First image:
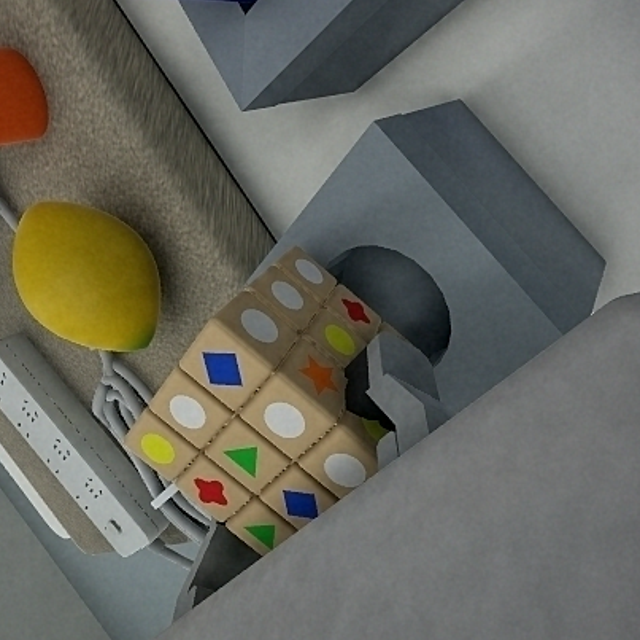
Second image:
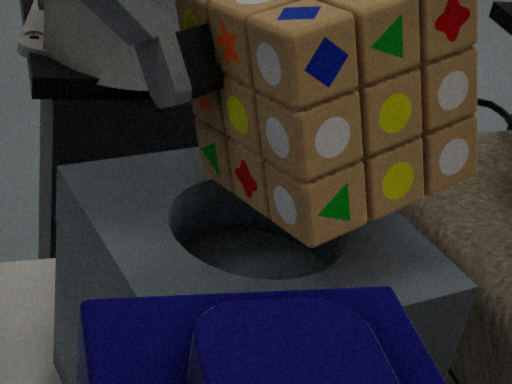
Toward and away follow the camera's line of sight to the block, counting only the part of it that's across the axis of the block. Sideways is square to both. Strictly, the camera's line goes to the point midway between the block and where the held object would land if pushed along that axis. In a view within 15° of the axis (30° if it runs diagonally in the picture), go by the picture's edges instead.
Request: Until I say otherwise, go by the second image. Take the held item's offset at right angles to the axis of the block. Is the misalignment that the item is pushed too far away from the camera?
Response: Yes
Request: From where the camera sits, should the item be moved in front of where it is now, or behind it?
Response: in front
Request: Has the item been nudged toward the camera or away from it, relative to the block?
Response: Away from it
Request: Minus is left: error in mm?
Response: 19 mm
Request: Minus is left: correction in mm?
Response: -19 mm
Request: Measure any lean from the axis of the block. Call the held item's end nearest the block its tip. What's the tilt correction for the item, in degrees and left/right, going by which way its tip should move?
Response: 15° left
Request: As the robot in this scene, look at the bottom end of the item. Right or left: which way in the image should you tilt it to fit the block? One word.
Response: left
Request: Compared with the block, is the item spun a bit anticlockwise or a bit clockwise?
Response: anticlockwise
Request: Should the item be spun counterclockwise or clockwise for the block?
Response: Clockwise
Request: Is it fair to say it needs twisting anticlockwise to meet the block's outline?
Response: No
